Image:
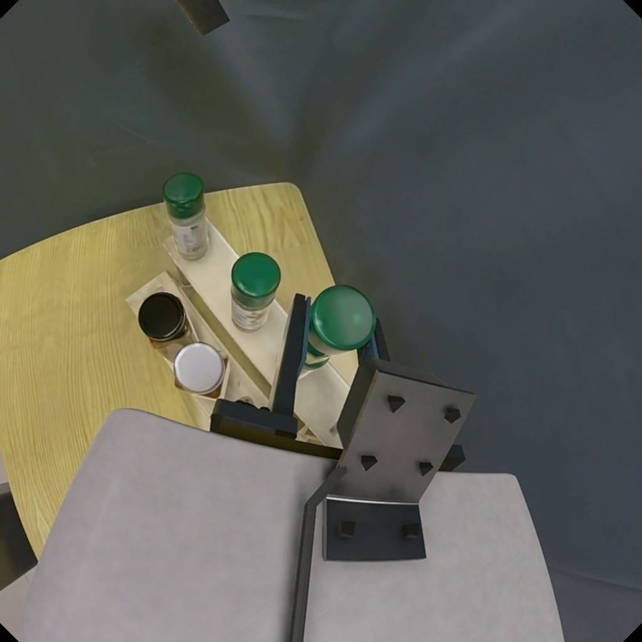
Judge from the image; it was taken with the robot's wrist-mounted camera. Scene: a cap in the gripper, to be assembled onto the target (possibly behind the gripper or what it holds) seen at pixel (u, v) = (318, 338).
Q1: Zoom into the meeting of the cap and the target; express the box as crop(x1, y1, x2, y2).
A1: crop(270, 270, 380, 380)
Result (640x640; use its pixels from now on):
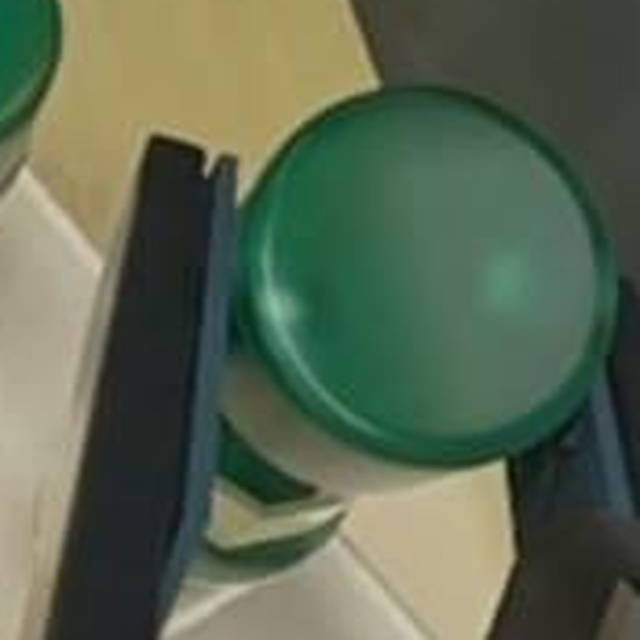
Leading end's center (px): (363, 323)
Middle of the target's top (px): (282, 399)
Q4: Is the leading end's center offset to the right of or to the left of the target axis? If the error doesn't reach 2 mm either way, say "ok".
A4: ok
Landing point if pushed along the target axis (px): (282, 399)
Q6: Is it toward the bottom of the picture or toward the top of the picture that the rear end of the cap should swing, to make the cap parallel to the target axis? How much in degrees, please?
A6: Up, 4.2 degrees
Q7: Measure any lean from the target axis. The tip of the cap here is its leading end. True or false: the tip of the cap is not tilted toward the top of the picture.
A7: False
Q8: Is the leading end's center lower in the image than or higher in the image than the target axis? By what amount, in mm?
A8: 0 mm
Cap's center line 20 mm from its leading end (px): (429, 276)
